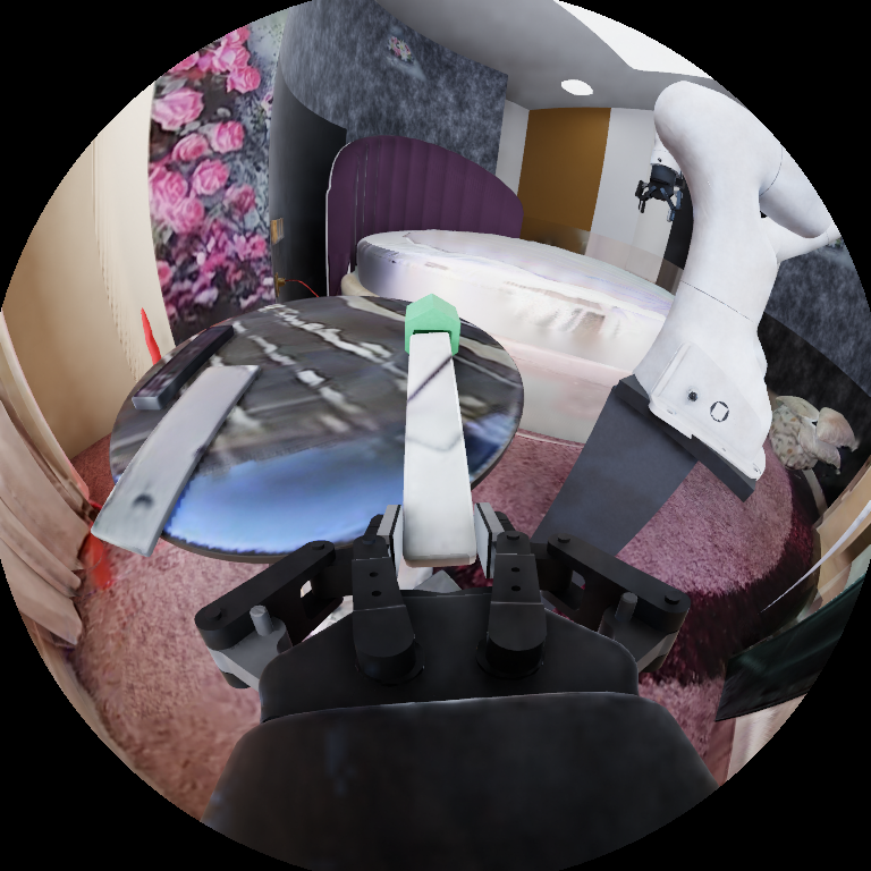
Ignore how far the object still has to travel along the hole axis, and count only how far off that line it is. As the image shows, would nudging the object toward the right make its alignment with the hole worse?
No

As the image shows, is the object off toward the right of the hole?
No

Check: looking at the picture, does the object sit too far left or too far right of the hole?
Too far left

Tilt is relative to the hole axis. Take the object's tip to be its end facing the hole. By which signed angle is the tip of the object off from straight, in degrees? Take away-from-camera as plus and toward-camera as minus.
-5°

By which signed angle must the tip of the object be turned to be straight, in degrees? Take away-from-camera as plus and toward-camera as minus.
+5°

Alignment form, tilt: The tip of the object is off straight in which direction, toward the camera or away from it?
The tip is off straight by 5° toward the camera.

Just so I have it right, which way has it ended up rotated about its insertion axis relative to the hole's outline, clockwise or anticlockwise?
Anticlockwise

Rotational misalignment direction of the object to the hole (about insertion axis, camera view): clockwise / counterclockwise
counterclockwise

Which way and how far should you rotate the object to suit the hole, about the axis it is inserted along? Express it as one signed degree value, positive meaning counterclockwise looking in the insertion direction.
-6°
